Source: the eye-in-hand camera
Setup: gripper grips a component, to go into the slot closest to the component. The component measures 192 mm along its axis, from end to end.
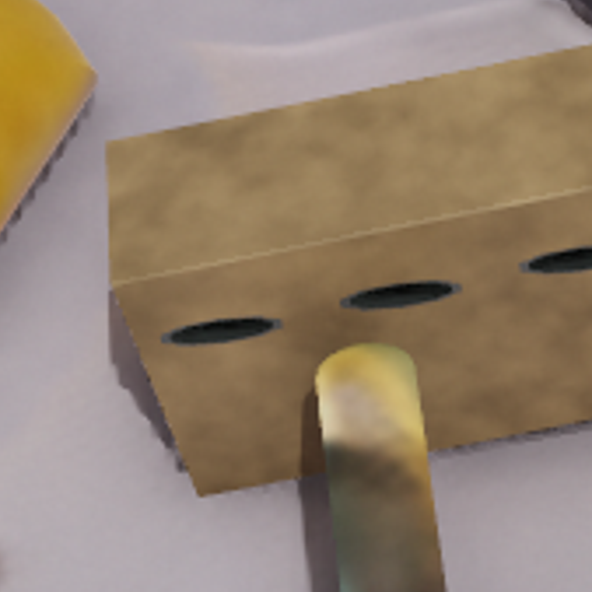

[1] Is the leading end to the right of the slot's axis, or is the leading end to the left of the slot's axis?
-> left
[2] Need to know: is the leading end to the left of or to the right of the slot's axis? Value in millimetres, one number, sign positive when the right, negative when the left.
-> -6.1
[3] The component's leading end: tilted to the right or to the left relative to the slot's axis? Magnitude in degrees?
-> 0 deg
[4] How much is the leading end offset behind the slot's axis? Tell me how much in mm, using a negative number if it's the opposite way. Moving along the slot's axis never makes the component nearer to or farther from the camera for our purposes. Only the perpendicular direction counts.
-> 2.0
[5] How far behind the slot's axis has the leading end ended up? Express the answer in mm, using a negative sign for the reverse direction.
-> 2.0
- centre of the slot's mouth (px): (400, 295)
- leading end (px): (361, 344)
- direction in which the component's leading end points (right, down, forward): [-0.14, -0.76, 0.64]
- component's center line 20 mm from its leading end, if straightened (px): (377, 460)
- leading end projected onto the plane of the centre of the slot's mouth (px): (357, 312)
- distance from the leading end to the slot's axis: 6.4 mm
